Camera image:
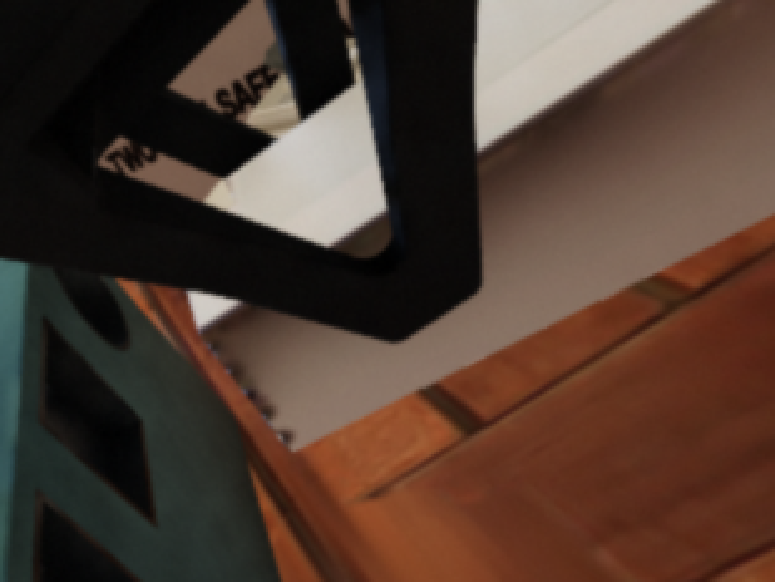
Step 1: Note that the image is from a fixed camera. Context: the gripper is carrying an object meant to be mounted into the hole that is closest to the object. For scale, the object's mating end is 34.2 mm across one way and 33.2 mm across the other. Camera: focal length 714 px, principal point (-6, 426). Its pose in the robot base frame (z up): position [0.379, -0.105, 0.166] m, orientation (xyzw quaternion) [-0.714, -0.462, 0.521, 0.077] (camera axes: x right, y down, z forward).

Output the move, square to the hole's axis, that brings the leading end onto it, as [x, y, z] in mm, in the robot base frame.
[0.4, -0.1, 1.8]
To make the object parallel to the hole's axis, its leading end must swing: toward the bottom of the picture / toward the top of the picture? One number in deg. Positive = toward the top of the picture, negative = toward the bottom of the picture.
0
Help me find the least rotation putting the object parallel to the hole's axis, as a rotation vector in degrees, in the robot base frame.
[0, 0, 0]
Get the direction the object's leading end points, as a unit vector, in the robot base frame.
[-0.14, -0.99, 0.00]
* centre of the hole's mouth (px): (98, 419)
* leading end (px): (228, 349)
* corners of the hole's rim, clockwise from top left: (46, 323), (139, 417), (152, 522), (44, 422)
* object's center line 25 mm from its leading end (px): (354, 275)
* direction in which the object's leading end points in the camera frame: [-0.74, 0.47, 0.48]
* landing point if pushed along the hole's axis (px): (103, 423)
